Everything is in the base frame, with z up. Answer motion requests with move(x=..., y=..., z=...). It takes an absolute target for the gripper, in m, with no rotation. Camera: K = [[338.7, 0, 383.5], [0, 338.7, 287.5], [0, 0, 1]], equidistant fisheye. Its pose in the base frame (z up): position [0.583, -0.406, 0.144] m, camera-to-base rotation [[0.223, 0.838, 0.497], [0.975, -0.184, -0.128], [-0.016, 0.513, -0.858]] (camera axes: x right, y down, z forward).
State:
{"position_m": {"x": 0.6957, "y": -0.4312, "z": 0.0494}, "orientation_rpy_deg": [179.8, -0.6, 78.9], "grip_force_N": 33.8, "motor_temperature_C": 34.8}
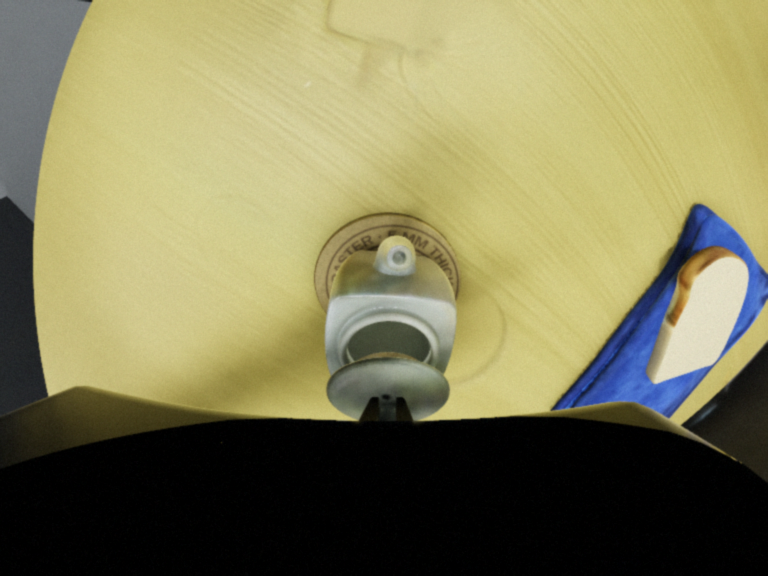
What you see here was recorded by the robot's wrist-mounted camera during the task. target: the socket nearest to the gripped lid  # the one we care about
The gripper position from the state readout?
{"x": 0.6957, "y": -0.4312, "z": 0.0494}
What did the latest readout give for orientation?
[179.8, -0.6, 78.9]
